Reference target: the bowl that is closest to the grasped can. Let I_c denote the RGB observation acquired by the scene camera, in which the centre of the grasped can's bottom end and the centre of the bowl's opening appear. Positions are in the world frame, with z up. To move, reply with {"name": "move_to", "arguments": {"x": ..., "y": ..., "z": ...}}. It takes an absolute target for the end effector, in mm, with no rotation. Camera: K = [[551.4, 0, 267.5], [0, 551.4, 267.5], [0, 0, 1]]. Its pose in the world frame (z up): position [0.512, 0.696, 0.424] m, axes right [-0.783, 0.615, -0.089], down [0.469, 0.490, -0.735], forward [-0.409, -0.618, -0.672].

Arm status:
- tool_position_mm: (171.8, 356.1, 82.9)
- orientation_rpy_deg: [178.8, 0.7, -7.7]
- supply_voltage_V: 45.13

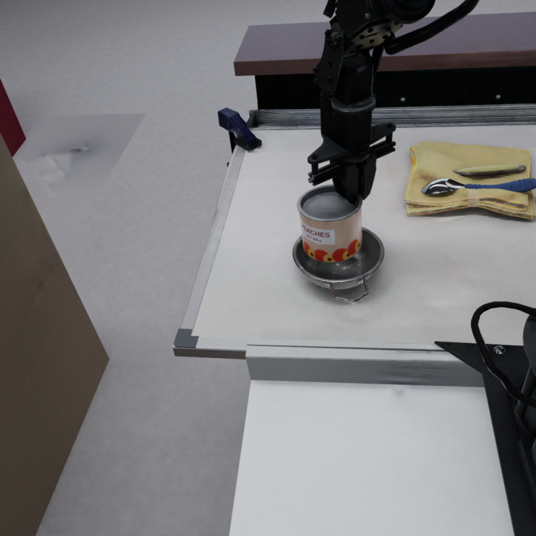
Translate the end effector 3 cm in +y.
{"name": "move_to", "arguments": {"x": 171.8, "y": 386.1, "z": 82.9}}
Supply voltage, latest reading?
45.13 V
